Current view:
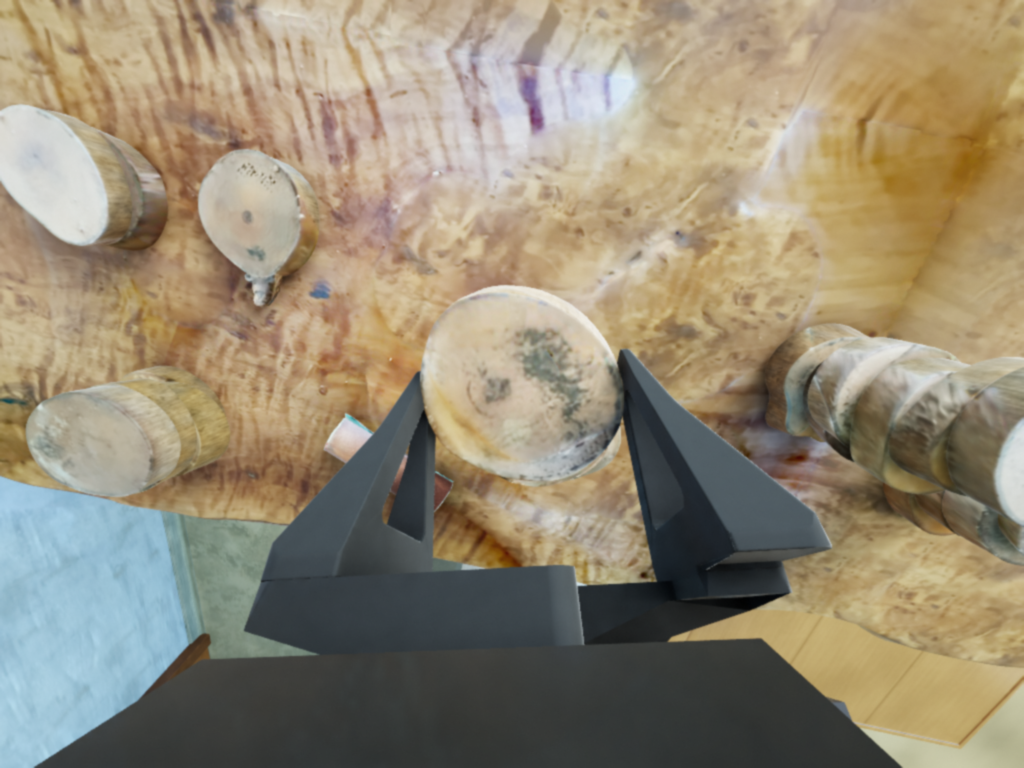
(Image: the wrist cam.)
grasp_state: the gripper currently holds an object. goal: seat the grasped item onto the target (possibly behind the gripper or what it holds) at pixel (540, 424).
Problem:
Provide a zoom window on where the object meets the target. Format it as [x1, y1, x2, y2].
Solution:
[360, 50, 810, 500]
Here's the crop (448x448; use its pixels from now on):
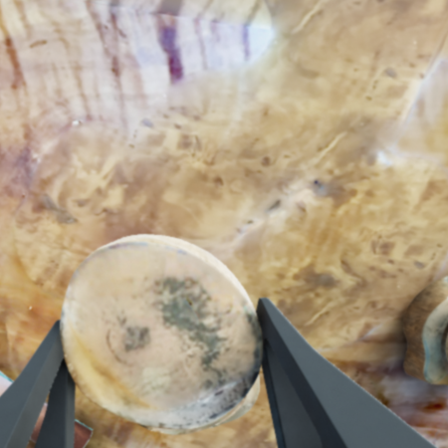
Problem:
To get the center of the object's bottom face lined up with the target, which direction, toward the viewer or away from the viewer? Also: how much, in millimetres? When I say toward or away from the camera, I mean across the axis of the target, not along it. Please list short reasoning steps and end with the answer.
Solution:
Leading end at (165, 322), target at (179, 372)
Gap along the axis ≈ 18.3 mm
Pushed straight on, it lands at (166, 312)
Its miss has a component of 61.1 px toward the viewer
Scale that way ≈ 1.94 px/mm
Offset = 61.1 / 1.94 = 31.5 mm
=> 31.5 mm away
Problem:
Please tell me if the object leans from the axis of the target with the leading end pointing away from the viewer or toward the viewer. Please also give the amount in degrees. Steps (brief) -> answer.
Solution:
Leading end at (165, 322)
10 mm back along its center line: (166, 330)
If it were straight, that would be at (165, 329)
The difference has a component of 1.2 px away from the viewer
At about 2.4 px/mm, that's 1.2 / 2.4 = 0.5 mm
Its rear end leans asin(0.5 / 10) = 3° that way, so its leading end points toward the viewer
=> 3° toward
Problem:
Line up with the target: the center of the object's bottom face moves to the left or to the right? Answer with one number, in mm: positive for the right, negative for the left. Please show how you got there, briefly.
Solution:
Leading end at (165, 322), target at (179, 372)
Gap along the axis ≈ 18.3 mm
Pushed straight on, it lands at (166, 312)
Its miss has a component of 11.2 px to the left
Scale that way ≈ 2.05 px/mm
Offset = 11.2 / 2.05 = 5.5 mm
=> 5.5
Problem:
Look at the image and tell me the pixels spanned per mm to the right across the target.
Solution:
2.0
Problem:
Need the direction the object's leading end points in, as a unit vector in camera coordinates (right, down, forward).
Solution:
[0.03, -0.35, 0.94]
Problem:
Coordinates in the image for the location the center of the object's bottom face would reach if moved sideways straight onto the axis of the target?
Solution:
(180, 389)
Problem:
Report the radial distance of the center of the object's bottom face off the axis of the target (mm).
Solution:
32.0
